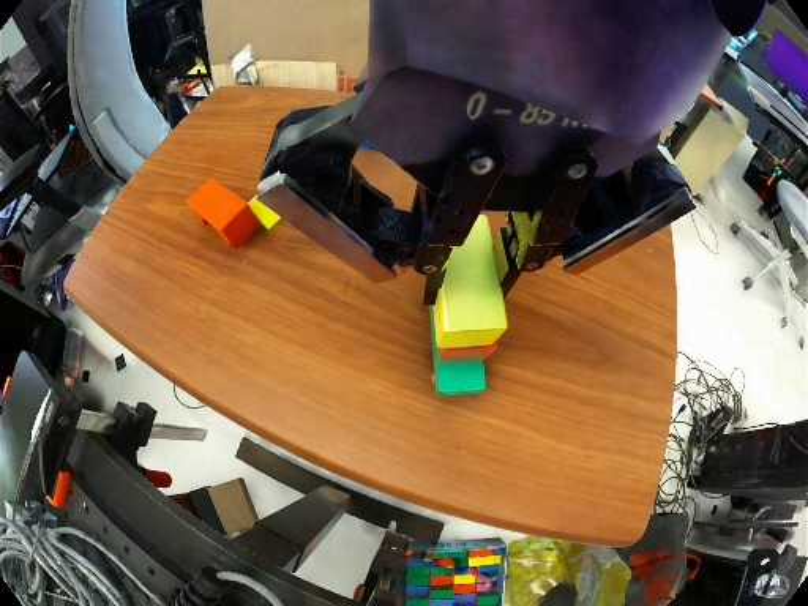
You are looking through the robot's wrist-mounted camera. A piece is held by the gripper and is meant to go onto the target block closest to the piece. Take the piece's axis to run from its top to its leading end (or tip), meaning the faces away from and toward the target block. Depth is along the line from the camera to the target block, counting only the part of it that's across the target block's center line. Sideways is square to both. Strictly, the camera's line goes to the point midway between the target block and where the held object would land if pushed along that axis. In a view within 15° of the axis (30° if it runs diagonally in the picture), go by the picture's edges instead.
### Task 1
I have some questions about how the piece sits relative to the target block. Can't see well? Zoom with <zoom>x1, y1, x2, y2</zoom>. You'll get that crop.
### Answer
<zoom>410, 190, 600, 380</zoom>
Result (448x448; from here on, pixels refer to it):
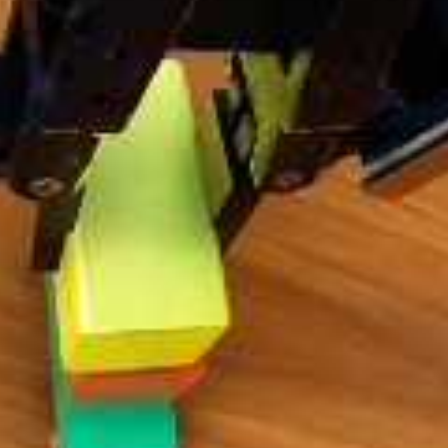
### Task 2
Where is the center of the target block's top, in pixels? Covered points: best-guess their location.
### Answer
[133, 246]
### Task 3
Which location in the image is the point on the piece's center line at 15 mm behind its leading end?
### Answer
[125, 213]
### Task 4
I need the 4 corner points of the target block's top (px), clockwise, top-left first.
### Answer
[59, 136], [174, 134], [211, 368], [81, 376]
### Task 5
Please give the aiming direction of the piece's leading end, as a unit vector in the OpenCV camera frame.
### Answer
[0.00, 0.38, 0.93]
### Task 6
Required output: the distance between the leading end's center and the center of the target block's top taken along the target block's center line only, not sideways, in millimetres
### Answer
2 mm
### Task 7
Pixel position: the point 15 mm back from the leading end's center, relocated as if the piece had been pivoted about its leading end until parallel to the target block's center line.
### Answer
[125, 212]
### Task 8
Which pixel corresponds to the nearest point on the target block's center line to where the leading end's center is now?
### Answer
[134, 243]
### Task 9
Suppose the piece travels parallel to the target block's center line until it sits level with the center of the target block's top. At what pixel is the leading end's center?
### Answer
[113, 245]
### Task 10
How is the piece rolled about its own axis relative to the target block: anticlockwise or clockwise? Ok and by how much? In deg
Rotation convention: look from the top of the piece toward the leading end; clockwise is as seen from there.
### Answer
0°
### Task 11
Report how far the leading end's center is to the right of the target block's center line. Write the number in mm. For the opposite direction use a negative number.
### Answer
-4
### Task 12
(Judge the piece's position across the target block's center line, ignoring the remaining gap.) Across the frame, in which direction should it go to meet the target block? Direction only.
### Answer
right
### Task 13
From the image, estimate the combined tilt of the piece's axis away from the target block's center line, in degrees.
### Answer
1°
